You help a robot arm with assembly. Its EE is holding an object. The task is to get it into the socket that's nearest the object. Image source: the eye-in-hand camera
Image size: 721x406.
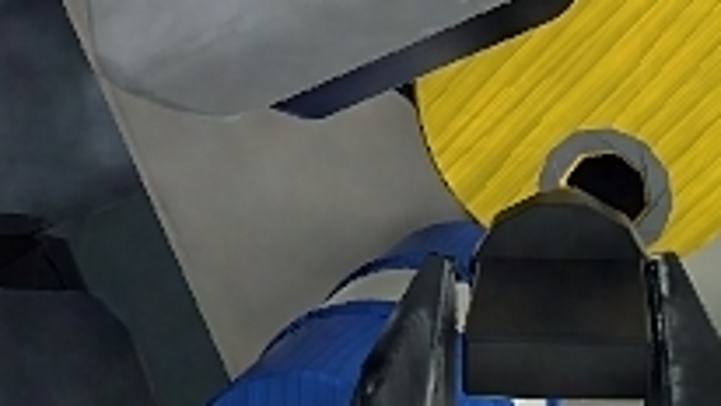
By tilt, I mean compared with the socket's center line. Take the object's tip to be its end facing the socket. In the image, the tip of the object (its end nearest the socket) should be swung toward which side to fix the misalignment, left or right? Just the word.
right

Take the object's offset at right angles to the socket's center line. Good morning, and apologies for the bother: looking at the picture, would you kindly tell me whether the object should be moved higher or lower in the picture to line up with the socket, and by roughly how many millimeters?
Lower, by 4.1 mm

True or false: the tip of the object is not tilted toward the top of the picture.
False

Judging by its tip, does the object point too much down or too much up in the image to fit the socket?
up

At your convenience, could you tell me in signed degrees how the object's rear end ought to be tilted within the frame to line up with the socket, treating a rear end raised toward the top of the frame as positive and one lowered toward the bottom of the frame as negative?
+2.9°
